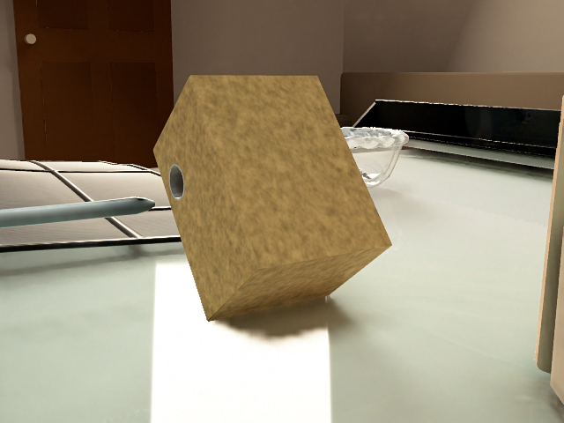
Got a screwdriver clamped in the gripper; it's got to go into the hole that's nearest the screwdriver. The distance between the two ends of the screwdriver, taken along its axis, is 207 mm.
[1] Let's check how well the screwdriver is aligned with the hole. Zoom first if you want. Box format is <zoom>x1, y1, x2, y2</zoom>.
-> <zoom>60, 110, 220, 270</zoom>
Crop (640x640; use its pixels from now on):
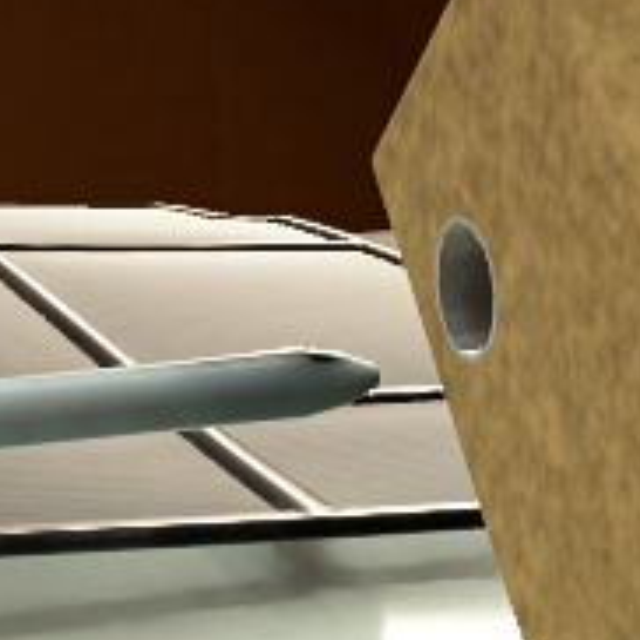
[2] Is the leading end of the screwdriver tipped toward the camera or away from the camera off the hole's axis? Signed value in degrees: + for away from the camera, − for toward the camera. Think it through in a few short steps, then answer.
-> Leading end at [377, 375]
20 mm back along its center line: [116, 400]
If it were straight, that would be at [118, 403]
The difference has a component of 2.1 px away from the camera
At about 3.84 px/mm, that's 2.1 / 3.84 = 0.5 mm
Its rear end leans asin(0.5 / 20) = 1° that way, so its leading end points toward the camera
So: -1
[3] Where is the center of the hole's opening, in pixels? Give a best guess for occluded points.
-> [465, 289]
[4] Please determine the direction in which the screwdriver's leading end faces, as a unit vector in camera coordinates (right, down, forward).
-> [0.86, -0.10, 0.51]
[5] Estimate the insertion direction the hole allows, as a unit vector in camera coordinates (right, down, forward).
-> [0.84, -0.11, 0.53]
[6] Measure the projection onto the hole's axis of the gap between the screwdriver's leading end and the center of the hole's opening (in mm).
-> 9.0
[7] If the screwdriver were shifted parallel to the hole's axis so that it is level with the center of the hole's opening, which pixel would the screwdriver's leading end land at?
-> [485, 364]
